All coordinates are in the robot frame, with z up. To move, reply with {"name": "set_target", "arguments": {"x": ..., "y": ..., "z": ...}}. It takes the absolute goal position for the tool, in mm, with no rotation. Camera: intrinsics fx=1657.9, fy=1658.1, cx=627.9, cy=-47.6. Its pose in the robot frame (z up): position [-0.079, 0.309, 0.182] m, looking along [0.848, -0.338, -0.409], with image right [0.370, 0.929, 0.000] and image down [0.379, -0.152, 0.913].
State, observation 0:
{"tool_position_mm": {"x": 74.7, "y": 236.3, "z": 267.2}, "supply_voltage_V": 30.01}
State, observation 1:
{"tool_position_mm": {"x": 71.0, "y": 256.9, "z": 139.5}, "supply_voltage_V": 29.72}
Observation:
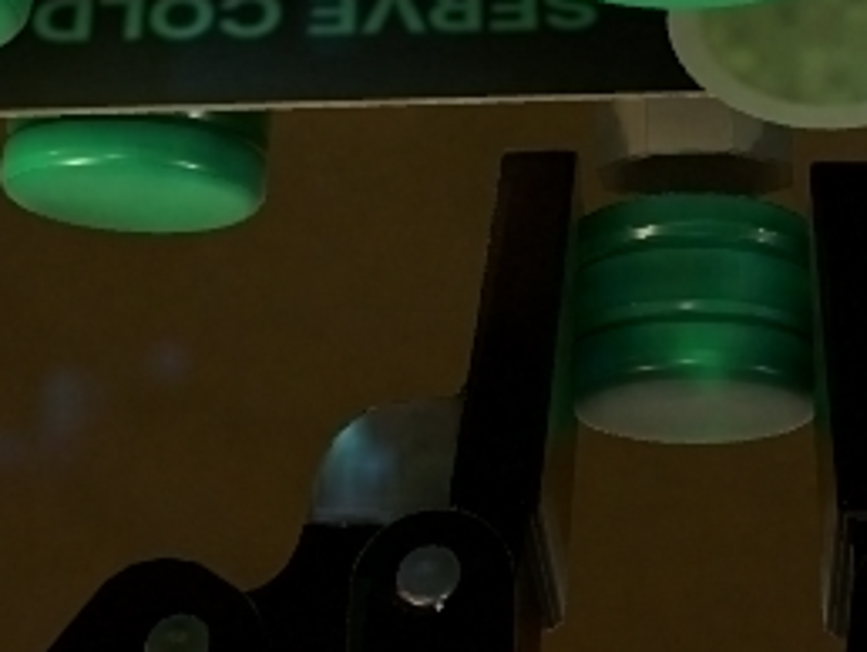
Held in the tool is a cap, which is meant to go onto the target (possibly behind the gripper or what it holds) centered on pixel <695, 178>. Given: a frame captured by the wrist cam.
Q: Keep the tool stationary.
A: {"name": "set_target", "arguments": {"x": 71.0, "y": 256.9, "z": 139.5}}
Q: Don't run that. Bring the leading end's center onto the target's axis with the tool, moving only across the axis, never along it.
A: {"name": "set_target", "arguments": {"x": 67.3, "y": 258.4, "z": 139.5}}
